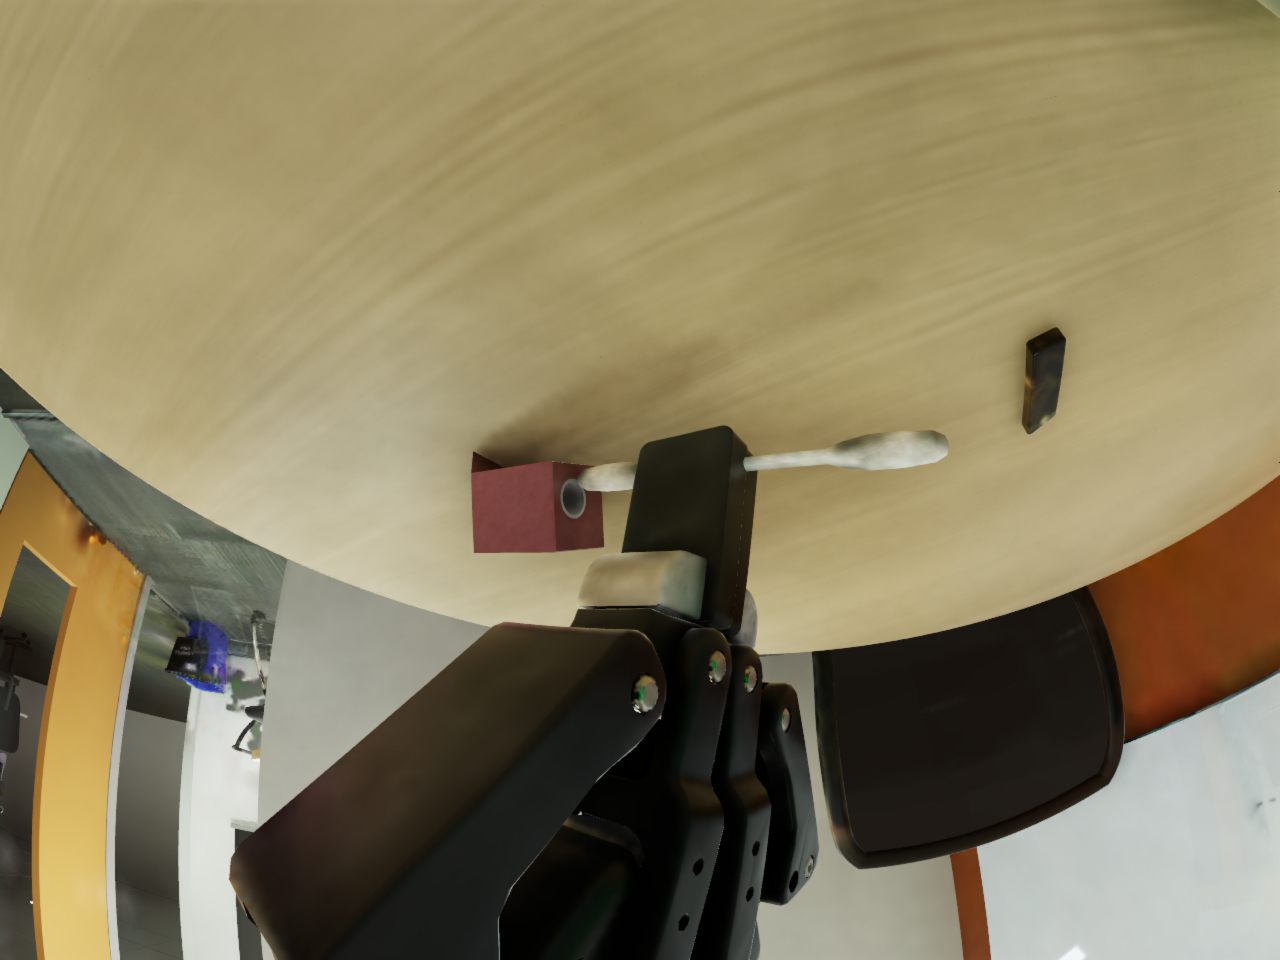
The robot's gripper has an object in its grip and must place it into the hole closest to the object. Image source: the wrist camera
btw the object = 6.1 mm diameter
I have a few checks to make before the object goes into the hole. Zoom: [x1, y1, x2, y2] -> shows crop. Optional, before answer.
[540, 430, 640, 530]
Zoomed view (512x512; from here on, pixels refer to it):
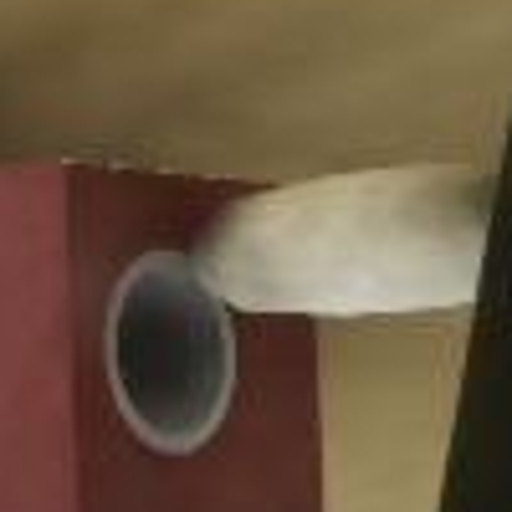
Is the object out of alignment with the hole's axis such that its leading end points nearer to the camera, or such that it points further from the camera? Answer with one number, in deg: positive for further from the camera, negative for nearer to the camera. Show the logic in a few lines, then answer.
If it were straight, the object would be seen about 52° from end-on
It's seen about 46° from end-on
Its rear end leans 52 - 46 = 6° nearer to the camera, so its leading end points further from the camera
Answer: 6
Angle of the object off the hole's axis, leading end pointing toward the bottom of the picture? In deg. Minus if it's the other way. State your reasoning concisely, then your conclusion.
Leading end at (208,257)
10 mm back along its center line: (370,241)
If it were straight, that would be at (384,237)
The difference has a component of 3.3 px toward the bottom of the picture
At about 22.74 px/mm, that's 3.3 / 22.74 = 0.1 mm
Its rear end leans asin(0.1 / 10) = 1° that way, so its leading end points toward the top of the picture
Answer: -1
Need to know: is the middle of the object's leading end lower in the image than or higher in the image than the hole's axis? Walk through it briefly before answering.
Leading end at (208,257), hole at (171,351)
Gap along the axis ≈ 0.7 mm
Pushed straight in, it lands at (195,259)
Its miss has a component of 88.9 px toward the top of the picture
Scale that way ≈ 21.76 px/mm
Offset = 88.9 / 21.76 = 4.1 mm
Answer: higher
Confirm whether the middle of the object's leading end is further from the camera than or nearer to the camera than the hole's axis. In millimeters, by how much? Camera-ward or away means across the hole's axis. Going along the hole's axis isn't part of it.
further, 2.5 mm
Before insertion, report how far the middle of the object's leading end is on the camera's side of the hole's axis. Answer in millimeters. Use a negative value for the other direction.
-2.5
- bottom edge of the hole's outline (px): (180,436)
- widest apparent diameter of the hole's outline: 171 px
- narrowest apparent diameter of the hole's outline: 108 px
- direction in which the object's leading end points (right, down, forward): [-0.78, 0.07, 0.62]
